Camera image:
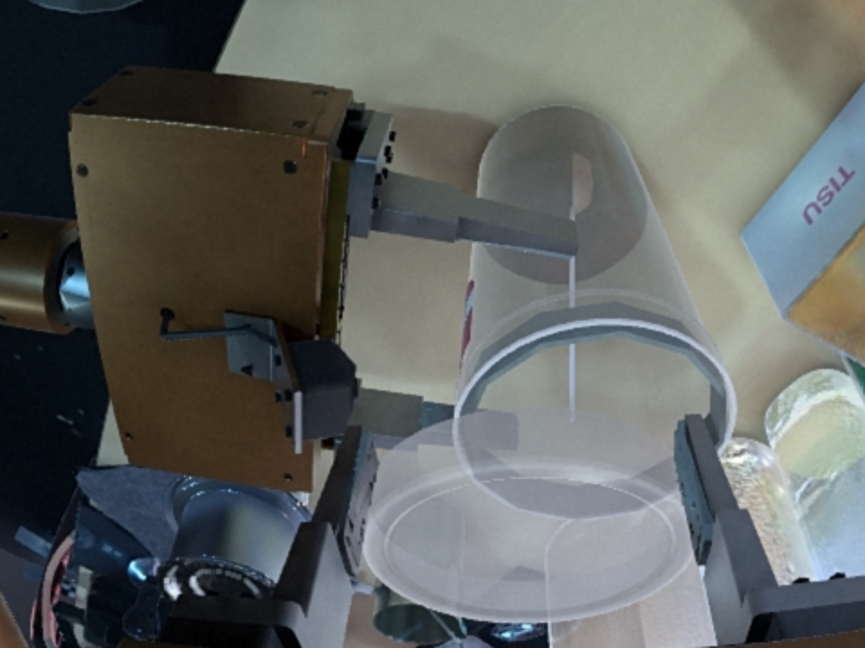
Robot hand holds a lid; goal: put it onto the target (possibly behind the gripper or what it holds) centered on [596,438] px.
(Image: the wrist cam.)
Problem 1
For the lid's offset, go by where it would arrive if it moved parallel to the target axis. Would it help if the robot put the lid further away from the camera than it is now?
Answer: Yes
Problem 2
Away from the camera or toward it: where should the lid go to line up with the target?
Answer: Away from it
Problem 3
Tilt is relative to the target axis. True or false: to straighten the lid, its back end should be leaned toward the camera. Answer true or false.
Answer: true
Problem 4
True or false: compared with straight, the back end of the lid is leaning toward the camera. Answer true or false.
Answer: false
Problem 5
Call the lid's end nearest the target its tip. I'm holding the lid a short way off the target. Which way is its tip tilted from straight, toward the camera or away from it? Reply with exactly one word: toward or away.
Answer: toward
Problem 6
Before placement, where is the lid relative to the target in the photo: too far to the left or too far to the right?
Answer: It's too far to the left.
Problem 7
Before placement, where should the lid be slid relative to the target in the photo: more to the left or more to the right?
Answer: It should be slid more to the right.
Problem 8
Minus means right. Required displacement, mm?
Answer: -23.3 mm
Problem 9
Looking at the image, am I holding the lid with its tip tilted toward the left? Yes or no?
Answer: No
